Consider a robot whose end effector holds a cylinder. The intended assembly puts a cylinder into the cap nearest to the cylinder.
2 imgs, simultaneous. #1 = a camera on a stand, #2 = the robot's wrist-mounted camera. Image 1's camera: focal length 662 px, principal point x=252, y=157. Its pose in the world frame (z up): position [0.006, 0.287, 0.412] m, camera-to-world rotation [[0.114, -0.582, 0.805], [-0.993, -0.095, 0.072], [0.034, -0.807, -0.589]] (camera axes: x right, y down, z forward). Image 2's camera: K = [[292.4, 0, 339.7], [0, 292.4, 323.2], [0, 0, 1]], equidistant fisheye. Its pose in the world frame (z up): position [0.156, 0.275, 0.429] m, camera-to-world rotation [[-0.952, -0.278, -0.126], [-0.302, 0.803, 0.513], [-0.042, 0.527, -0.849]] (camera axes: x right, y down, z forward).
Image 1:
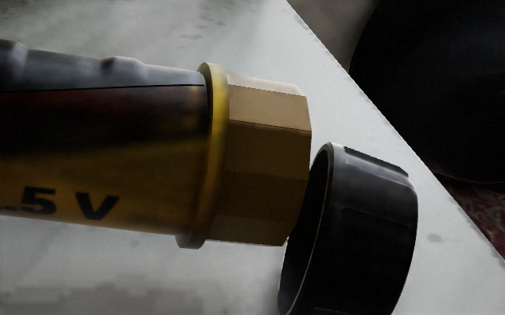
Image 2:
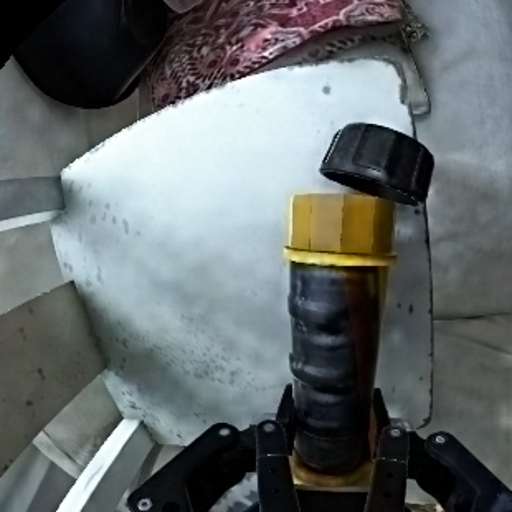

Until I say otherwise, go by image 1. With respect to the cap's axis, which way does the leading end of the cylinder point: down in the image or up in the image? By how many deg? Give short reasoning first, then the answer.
Leading end at x=281, y=166
50 mm back along its center line: x=99, y=143
If it were straight, that would be at x=107, y=119
The difference has a component of 26.2 px down in the image
At about 3.72 px/mm, that's 26.2 / 3.72 = 7.0 mm
Its back end leans asin(7.0 / 50) = 8° that way, so its leading end points up in the image
Answer: 8° up

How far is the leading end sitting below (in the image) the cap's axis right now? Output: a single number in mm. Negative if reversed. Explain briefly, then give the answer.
Leading end at x=281, y=166, cap at x=302, y=231
Gap along the axis ≈ 10.1 mm
Pushed straight in, it lands at x=316, y=175
Its miss has a component of 57.5 px up in the image
Scale that way ≈ 3.58 px/mm
Offset = 57.5 / 3.58 = 16.1 mm
Answer: -16.1

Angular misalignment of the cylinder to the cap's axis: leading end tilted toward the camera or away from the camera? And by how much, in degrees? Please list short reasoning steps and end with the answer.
If it were straight, the cylinder would be seen about 84° from end-on
It's seen about 72° from end-on
Its back end leans 84 - 72 = 12° toward the camera, so its leading end points away from the camera
Answer: 12° away
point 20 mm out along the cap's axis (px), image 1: x=232, y=213
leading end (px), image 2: x=344, y=199
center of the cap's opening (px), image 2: x=371, y=188
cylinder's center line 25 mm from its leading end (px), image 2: x=340, y=255
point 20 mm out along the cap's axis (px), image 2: x=358, y=227
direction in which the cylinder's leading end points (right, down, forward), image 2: [0.06, -0.94, -0.33]
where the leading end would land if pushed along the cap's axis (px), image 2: x=351, y=178

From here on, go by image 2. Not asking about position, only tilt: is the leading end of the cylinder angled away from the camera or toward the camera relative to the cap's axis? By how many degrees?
0°
